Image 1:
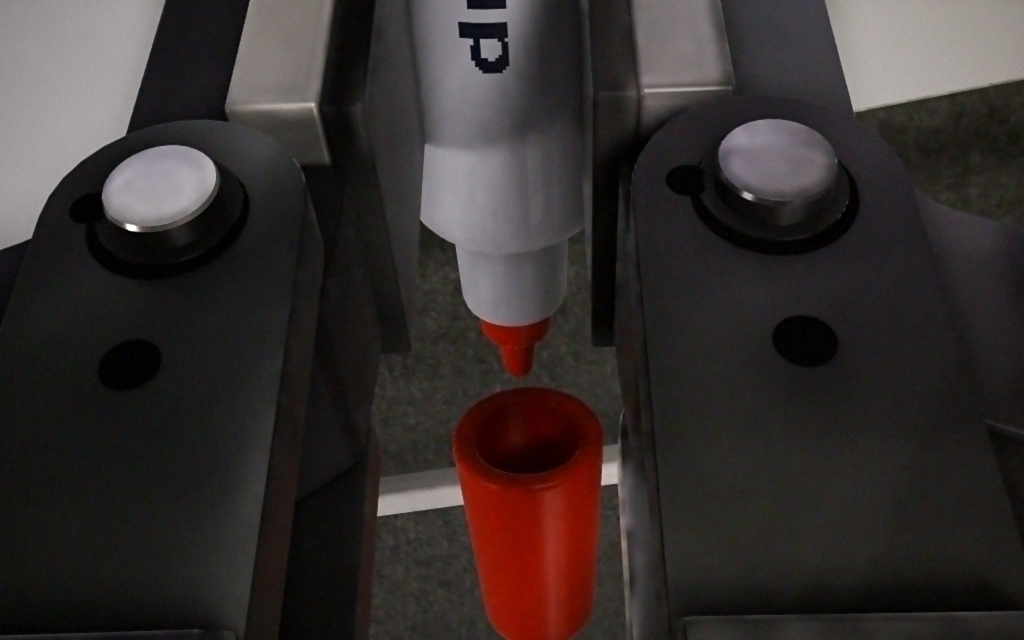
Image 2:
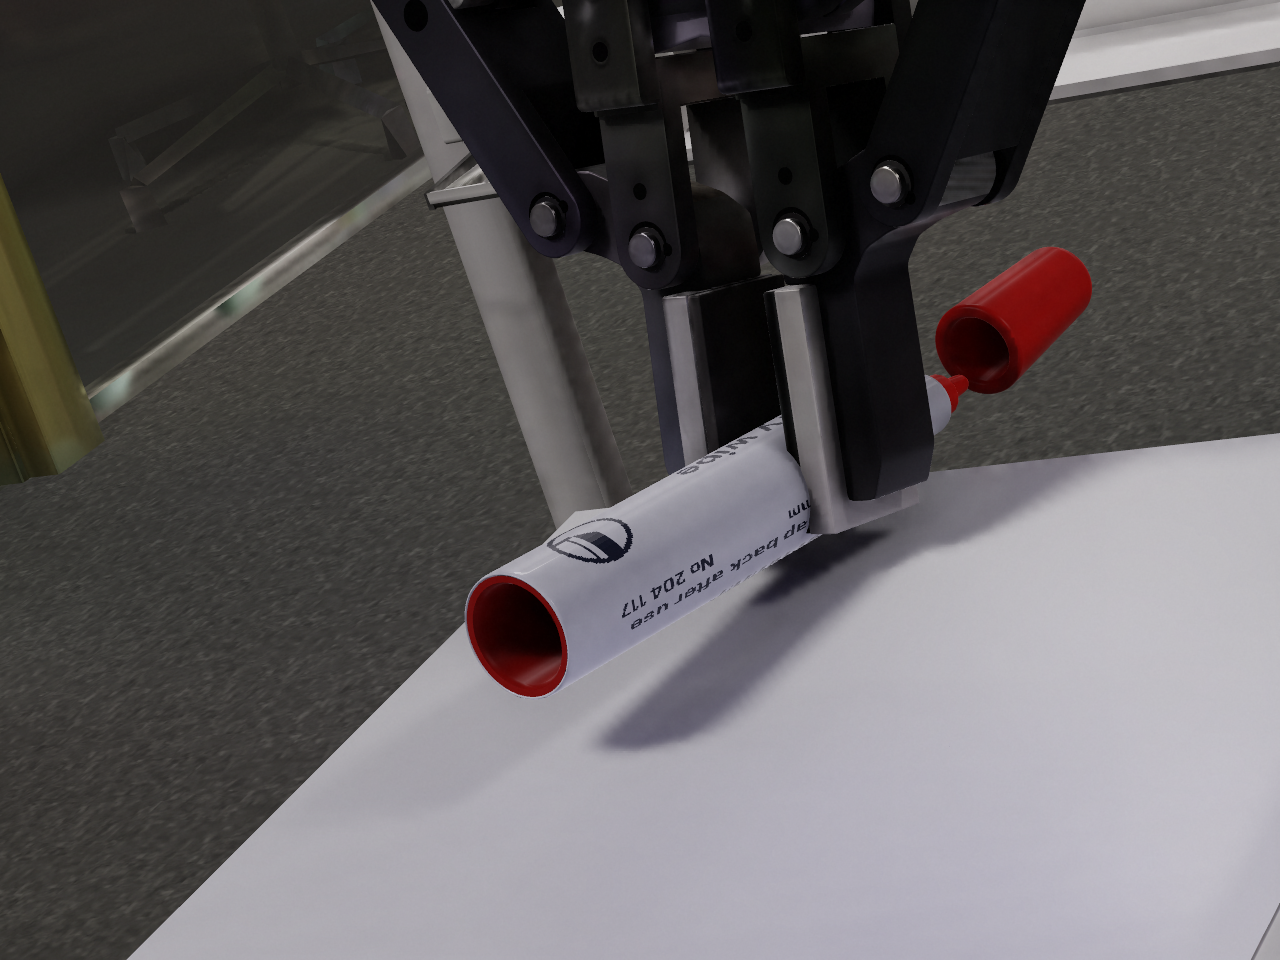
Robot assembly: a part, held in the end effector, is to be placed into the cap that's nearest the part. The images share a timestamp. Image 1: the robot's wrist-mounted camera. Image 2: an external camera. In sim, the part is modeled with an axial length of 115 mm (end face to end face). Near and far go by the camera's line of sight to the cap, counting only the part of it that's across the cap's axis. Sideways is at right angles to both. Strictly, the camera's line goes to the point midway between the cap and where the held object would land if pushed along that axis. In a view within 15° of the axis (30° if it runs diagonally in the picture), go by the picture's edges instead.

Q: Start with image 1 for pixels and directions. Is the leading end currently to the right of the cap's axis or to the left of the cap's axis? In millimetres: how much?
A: 0.4 mm left

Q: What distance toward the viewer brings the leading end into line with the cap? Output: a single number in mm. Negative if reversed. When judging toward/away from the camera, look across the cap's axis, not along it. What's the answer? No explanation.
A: 2.6

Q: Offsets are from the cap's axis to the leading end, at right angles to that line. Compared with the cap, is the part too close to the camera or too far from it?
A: Too far

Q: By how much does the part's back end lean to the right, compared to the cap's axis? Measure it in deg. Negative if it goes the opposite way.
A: 1

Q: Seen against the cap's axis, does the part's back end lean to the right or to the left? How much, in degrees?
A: 1 degree right

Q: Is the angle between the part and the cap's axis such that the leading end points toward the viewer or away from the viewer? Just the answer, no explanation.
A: away

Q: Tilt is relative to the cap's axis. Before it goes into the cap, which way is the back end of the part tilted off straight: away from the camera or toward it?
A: The back end is tilted 7° toward the camera.

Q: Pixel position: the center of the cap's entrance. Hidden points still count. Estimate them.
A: (527, 432)

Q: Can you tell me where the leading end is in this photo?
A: (519, 378)

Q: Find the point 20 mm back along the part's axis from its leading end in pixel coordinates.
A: (511, 231)

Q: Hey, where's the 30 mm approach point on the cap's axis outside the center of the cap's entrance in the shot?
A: (510, 184)

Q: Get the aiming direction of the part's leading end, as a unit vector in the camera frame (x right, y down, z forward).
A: [0.04, 0.72, 0.70]

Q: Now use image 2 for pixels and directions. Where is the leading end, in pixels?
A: (967, 379)

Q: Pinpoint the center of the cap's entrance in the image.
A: (976, 351)

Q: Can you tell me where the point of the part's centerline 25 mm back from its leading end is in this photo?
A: (881, 428)

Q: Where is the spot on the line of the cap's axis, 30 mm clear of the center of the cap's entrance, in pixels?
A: (882, 431)

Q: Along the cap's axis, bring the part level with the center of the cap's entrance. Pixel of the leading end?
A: (983, 365)

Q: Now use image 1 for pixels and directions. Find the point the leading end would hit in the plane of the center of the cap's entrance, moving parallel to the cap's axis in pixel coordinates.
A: (522, 415)
